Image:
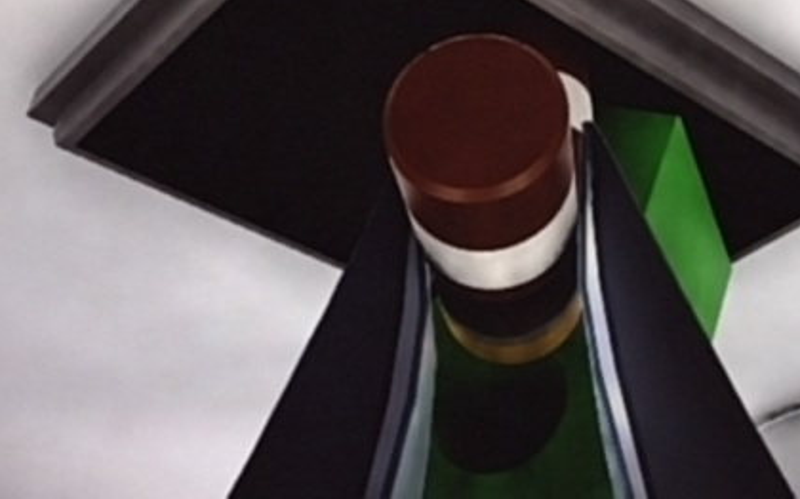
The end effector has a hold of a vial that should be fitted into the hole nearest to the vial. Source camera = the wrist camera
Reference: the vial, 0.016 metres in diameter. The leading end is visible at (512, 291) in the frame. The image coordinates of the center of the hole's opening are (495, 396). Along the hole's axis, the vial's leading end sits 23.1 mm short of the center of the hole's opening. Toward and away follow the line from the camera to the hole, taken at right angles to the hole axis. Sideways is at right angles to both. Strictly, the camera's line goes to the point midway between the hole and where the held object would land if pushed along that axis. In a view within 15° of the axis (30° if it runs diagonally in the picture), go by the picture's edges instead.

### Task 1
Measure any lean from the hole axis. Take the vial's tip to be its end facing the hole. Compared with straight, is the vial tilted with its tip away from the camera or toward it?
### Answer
It's tilted with its tip away from the camera.
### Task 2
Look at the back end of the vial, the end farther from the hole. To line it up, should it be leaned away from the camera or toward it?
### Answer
Away
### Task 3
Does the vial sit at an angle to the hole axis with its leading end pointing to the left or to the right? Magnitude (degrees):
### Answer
left, 5.8°
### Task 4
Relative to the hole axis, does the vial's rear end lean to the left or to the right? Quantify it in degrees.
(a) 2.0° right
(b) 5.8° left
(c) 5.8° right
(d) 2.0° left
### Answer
c
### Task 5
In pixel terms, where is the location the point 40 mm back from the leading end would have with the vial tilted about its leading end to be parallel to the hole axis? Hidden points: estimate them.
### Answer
(383, 70)
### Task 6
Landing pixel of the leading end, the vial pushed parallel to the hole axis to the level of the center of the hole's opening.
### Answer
(567, 385)
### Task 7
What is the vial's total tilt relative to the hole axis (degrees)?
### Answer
16.0°
